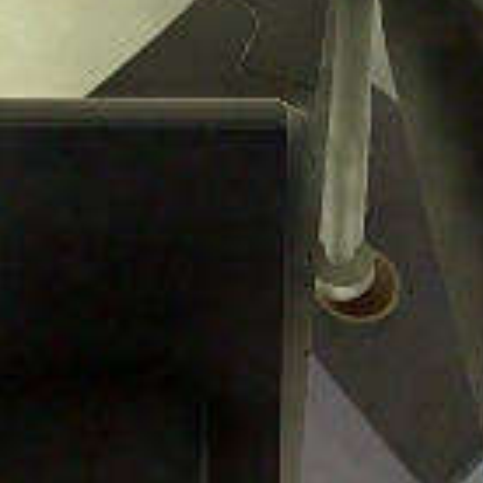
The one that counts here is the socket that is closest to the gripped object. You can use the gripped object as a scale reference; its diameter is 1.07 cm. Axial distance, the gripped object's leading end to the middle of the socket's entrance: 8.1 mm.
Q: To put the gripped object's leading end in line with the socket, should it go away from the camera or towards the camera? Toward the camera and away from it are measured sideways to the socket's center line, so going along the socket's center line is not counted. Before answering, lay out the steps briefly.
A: Leading end at (338, 276), socket at (355, 281)
Gap along the axis ≈ 8.1 mm
Pushed straight in, it lands at (335, 315)
Its miss has a component of 37.4 px towards the camera
Scale that way ≈ 5.73 px/mm
Offset = 37.4 / 5.73 = 6.5 mm
So: Away
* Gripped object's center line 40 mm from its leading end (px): (348, 52)
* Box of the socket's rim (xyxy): [316, 247, 394, 317]
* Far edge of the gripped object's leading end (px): (340, 247)
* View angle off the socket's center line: 41°
